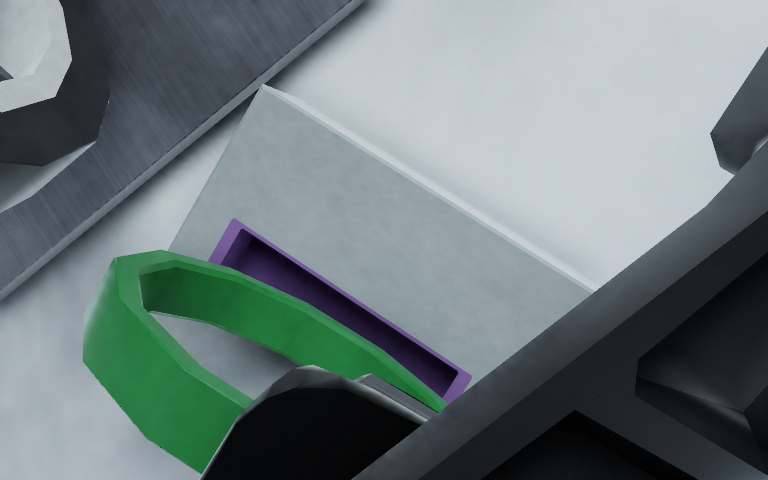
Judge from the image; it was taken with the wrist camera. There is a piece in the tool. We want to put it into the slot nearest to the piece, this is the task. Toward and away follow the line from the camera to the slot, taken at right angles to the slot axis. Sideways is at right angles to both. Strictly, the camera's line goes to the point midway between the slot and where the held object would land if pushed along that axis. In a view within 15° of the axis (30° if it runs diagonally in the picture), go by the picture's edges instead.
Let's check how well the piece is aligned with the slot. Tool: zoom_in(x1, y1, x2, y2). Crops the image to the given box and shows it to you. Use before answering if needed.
zoom_in(130, 20, 590, 480)
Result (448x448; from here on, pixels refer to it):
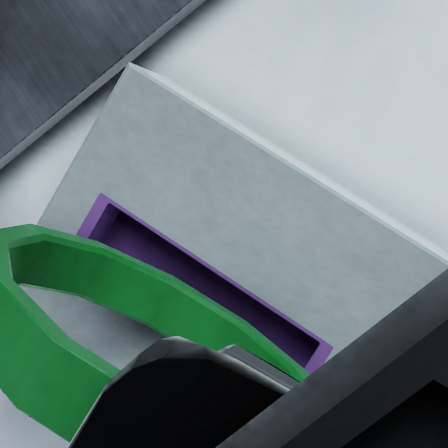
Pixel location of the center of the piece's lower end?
(196, 320)
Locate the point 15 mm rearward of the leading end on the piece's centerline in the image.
(181, 332)
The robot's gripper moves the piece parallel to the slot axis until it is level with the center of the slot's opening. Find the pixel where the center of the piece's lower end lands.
(202, 316)
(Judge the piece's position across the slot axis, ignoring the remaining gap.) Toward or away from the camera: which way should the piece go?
Away from the camera
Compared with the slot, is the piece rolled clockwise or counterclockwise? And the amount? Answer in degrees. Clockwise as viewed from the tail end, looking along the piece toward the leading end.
counterclockwise, 1°
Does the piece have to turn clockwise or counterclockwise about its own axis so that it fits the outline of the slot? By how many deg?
clockwise, 1°
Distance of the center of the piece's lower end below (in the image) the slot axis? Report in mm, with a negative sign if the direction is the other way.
4.2
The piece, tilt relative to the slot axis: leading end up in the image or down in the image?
up
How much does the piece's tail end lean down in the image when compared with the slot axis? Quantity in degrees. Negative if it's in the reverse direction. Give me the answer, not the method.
4
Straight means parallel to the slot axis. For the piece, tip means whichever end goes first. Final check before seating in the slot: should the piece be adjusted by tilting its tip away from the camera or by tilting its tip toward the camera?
It should be adjusted by tilting its tip 3° toward the camera.
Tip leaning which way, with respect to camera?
Away from the camera.
